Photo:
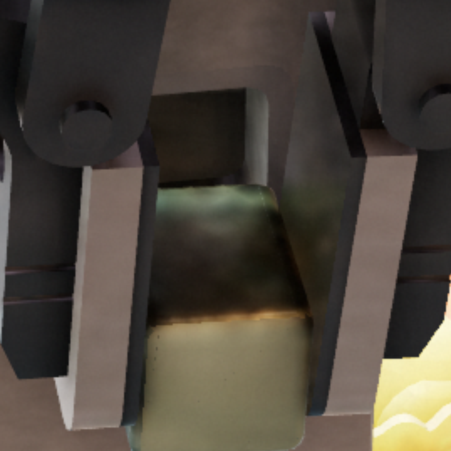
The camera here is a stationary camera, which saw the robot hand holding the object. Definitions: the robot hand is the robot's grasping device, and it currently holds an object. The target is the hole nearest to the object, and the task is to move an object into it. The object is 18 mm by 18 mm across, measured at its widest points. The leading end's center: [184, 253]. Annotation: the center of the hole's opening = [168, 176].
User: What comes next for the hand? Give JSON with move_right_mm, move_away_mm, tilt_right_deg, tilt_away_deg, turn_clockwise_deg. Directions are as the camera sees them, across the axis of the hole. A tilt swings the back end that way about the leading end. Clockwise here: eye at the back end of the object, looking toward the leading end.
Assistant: {"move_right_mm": 0.4, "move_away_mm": -0.4, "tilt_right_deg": -1, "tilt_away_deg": -1, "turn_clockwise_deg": -3}

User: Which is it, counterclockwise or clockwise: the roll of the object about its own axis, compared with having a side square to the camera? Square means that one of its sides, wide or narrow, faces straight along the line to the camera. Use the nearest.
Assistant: clockwise
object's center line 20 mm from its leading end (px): [218, 371]
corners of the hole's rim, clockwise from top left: [68, 102], [269, 85], [265, 249], [69, 266]
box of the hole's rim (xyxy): [68, 85, 269, 266]
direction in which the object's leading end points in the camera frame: [-0.18, -0.58, 0.80]
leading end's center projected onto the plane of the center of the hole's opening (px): [165, 180]
